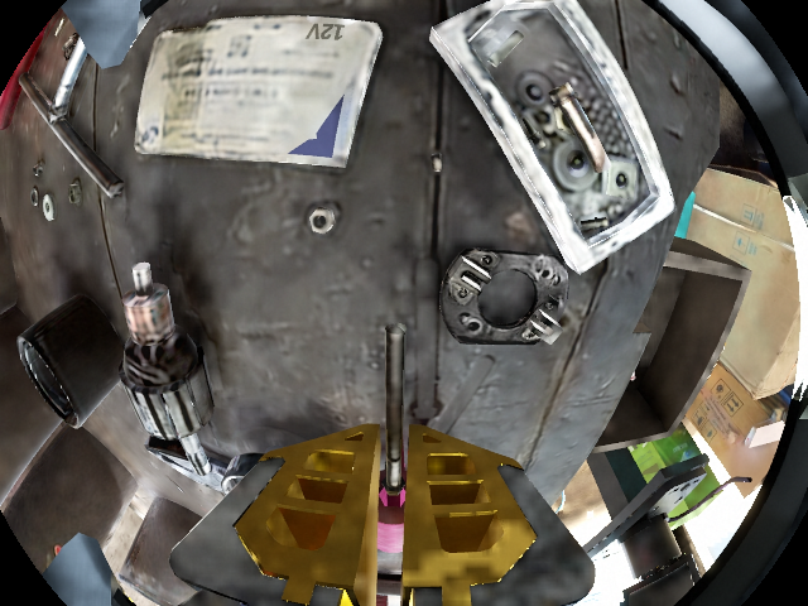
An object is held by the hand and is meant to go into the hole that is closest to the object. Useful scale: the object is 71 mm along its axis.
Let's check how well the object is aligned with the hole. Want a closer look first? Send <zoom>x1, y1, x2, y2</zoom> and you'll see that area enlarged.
<zoom>350, 400, 480, 530</zoom>
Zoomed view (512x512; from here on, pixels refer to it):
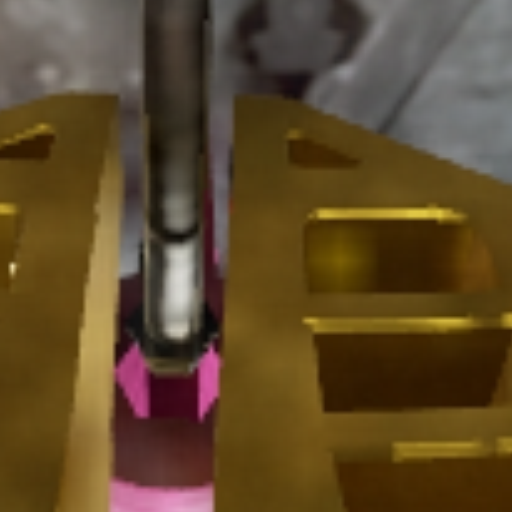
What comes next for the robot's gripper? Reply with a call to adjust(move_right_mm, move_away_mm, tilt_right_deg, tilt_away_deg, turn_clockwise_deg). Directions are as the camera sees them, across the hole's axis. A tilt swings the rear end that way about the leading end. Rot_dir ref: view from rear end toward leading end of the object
adjust(-0.1, -0.3, 0, 0, 0)
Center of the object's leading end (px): (172, 347)
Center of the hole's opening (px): (171, 374)
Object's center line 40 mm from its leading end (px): (175, 74)
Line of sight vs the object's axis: 29.3°
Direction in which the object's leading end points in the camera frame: [-0.03, 0.89, 0.45]
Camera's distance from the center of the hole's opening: 12.6 cm
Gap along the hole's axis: 0.51 cm
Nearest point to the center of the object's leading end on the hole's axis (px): (172, 350)
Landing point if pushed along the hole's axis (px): (172, 371)
